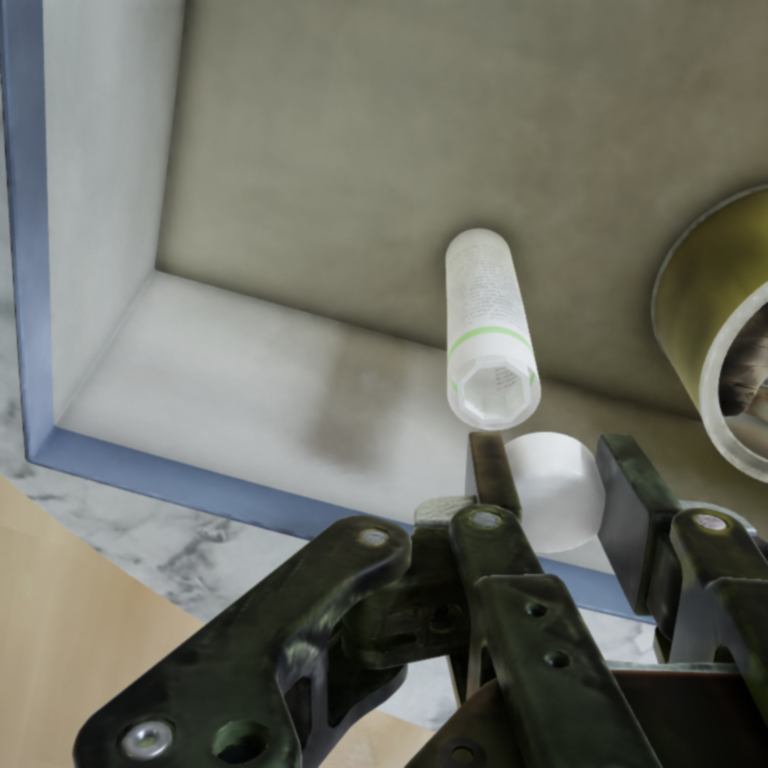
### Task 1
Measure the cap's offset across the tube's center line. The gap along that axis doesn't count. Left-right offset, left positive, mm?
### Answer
-8.2 mm
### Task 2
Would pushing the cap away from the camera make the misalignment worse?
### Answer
Yes
